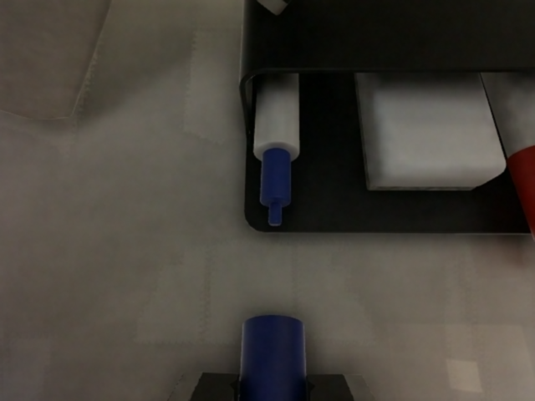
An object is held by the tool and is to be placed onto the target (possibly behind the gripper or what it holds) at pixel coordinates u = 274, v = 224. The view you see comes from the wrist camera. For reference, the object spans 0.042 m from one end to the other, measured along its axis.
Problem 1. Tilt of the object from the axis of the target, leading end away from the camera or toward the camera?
Away
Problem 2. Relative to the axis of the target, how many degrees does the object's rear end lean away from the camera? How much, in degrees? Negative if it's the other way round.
-22
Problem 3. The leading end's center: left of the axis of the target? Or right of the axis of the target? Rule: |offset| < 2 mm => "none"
none
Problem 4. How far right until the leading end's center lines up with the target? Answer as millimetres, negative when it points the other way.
0.3
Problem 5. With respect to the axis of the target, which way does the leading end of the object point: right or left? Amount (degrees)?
0°
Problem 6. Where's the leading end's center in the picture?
(273, 326)
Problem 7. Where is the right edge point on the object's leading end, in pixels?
(304, 326)
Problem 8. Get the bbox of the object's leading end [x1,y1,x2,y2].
[242, 314, 304, 335]
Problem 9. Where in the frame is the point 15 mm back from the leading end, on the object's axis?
(273, 382)
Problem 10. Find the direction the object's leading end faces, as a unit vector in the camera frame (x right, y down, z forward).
[0.02, -0.75, 0.66]
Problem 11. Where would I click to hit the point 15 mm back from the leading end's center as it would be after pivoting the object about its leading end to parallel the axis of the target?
(273, 381)
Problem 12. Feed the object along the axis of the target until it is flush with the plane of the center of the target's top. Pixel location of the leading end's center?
(274, 224)
